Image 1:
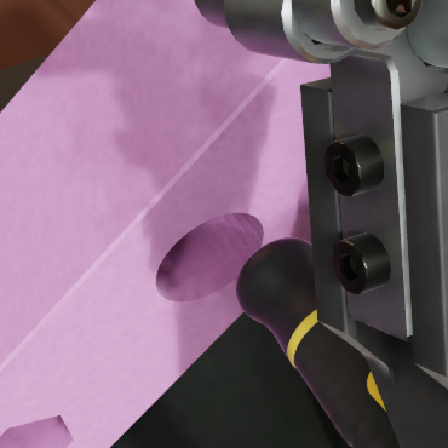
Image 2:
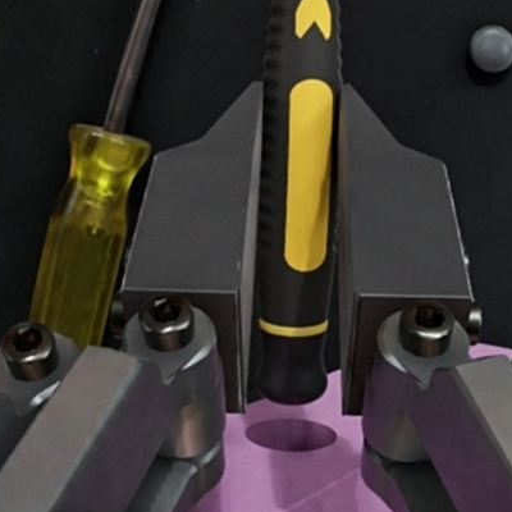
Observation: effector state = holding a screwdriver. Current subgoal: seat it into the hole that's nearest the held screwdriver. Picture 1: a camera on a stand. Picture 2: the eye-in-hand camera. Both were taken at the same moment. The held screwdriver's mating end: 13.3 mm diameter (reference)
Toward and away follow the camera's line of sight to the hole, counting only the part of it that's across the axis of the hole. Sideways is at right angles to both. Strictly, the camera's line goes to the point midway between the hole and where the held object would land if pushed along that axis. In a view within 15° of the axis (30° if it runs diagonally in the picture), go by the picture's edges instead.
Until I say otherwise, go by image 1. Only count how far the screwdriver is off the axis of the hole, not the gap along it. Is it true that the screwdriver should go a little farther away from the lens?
Yes
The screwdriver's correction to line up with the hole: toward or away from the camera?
Away
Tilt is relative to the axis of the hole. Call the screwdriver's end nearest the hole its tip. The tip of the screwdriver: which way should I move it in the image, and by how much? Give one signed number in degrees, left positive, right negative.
-3°
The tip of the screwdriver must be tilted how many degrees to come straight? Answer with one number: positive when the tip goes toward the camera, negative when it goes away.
+3°
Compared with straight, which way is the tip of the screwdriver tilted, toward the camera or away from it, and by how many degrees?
Away from the camera, 3°
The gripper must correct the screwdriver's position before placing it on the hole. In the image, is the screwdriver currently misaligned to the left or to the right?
To the right
